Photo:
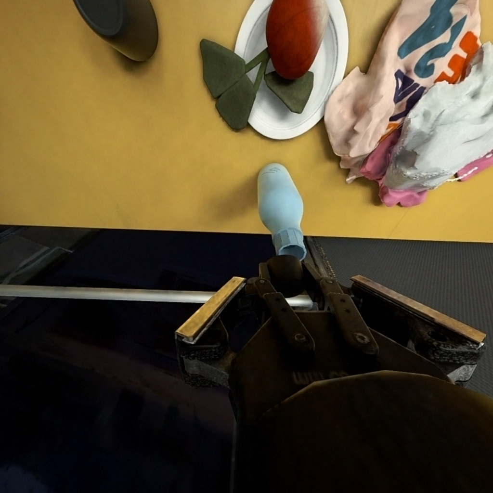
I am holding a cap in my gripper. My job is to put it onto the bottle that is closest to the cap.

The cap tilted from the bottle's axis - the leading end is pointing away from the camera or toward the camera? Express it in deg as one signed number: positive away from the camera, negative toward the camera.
-4
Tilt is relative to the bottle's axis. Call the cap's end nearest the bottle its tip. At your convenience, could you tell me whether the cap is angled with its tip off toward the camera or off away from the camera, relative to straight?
Toward
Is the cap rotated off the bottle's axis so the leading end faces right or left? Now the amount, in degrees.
Right, 1°
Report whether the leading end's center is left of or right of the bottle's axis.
Left
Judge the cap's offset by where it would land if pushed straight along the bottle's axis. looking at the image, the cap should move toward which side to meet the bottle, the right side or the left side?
the right side
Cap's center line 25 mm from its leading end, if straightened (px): x=286, y=286
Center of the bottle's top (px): x=291, y=254
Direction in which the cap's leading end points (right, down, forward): [0.02, -0.70, 0.71]
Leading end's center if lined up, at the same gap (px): x=293, y=263
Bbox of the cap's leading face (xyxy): [264, 254, 300, 276]
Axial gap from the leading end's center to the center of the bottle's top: 13.0 mm
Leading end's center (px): x=282, y=266
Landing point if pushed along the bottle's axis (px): x=280, y=257
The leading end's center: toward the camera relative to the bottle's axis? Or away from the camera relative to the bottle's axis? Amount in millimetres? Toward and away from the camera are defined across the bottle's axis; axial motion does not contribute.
Away, 1.3 mm
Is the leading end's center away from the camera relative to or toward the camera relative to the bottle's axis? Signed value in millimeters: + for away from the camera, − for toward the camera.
1.3
